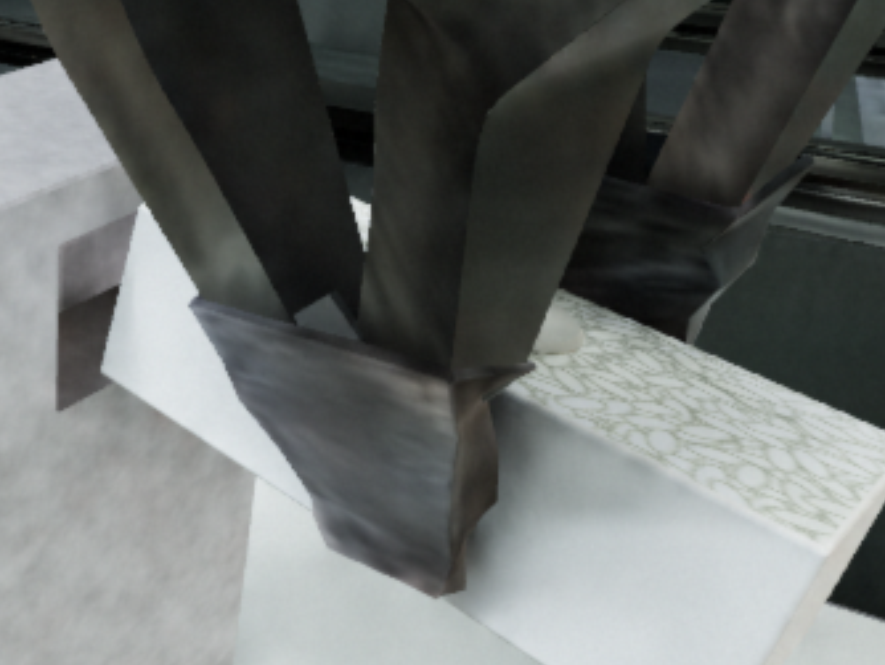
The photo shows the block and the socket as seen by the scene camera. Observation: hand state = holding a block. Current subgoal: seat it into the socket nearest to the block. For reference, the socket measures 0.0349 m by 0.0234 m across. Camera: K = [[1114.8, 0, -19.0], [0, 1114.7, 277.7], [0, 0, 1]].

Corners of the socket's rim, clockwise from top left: [57, 245], [255, 160], [239, 314], [56, 413]
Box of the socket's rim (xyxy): [56, 160, 255, 413]
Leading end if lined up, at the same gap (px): [166, 287]
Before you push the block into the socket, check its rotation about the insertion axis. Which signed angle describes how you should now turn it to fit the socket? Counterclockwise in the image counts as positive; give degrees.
+12°
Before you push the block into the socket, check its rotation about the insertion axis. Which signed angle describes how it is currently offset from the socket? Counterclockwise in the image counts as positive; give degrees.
-12°
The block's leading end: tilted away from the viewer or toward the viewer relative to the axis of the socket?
Toward
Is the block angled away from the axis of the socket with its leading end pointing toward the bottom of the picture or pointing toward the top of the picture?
Up
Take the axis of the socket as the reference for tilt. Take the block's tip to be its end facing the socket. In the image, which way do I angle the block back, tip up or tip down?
Tip down
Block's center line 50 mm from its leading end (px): [590, 471]
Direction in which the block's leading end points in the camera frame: [-0.64, -0.41, 0.65]
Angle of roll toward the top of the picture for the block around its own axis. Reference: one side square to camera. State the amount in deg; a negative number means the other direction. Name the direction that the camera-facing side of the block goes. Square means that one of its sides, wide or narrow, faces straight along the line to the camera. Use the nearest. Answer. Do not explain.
-25
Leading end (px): [205, 269]
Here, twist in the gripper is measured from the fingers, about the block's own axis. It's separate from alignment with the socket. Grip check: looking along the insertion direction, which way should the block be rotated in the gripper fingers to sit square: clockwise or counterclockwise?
Counterclockwise
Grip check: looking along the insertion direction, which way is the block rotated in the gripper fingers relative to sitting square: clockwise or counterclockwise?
Clockwise
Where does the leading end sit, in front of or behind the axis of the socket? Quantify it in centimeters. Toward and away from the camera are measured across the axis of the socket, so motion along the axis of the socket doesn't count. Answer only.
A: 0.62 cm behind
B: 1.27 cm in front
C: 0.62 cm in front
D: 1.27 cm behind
A
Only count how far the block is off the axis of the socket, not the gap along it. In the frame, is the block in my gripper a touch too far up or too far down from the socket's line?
up
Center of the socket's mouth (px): [158, 283]
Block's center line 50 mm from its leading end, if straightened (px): [596, 451]
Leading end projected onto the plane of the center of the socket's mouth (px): [197, 265]
